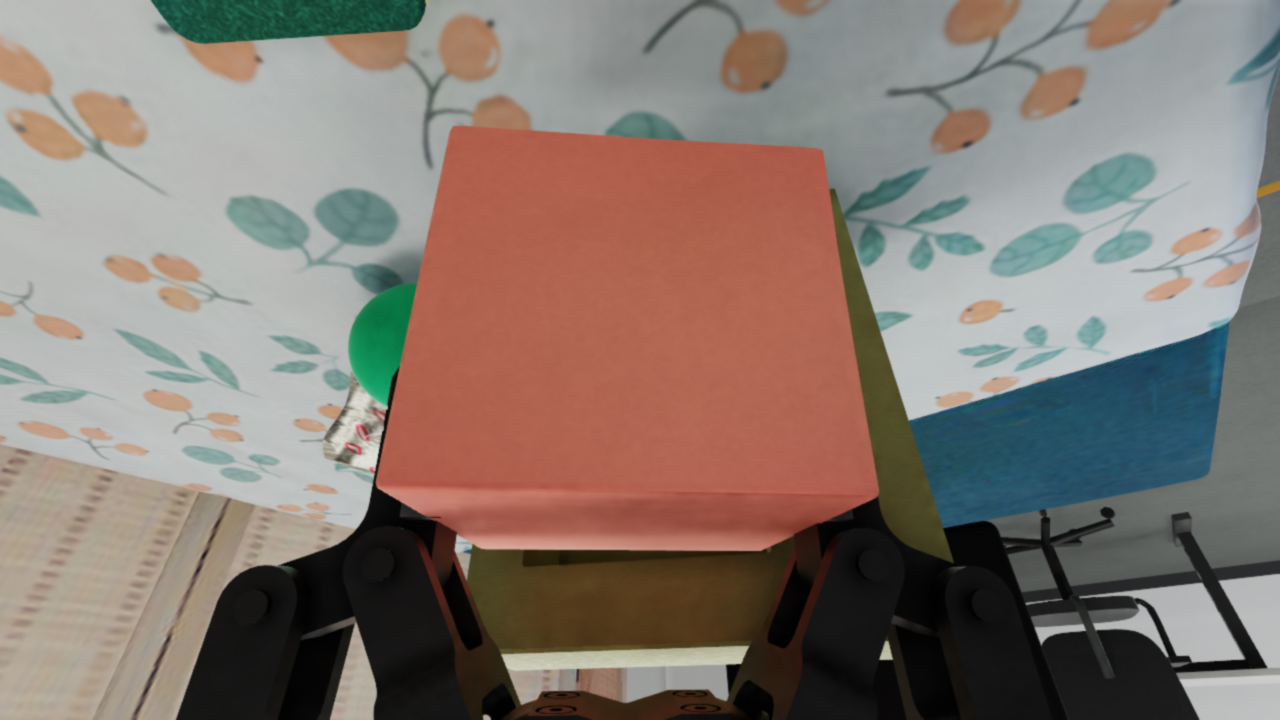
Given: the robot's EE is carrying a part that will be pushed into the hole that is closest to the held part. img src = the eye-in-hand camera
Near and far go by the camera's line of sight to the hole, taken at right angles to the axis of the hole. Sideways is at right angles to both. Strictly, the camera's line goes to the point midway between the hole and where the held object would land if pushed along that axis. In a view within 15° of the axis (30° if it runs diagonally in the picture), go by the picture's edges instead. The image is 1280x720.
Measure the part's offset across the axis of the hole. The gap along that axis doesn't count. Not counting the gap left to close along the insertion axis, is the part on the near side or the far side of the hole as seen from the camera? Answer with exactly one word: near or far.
near

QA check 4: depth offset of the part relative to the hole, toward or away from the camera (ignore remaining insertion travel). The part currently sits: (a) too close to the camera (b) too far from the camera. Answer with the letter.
a

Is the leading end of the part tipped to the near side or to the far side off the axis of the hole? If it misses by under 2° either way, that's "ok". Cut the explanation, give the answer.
Far side

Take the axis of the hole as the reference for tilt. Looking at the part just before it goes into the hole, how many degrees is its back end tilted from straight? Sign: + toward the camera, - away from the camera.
+14°

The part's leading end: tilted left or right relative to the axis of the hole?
Left

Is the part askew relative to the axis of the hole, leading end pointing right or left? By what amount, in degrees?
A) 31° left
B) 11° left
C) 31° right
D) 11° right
B
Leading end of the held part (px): (624, 421)
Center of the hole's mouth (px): (641, 449)
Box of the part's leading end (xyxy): [479, 310, 762, 551]
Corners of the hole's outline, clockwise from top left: (542, 372), (743, 349), (772, 552), (521, 567)
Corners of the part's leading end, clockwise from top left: (507, 310), (741, 319), (762, 551), (479, 549)
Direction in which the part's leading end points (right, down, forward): [-0.08, 0.43, 0.90]
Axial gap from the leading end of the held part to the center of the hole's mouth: 26.8 mm
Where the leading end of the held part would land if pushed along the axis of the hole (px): (642, 460)
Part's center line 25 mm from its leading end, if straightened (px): (603, 373)
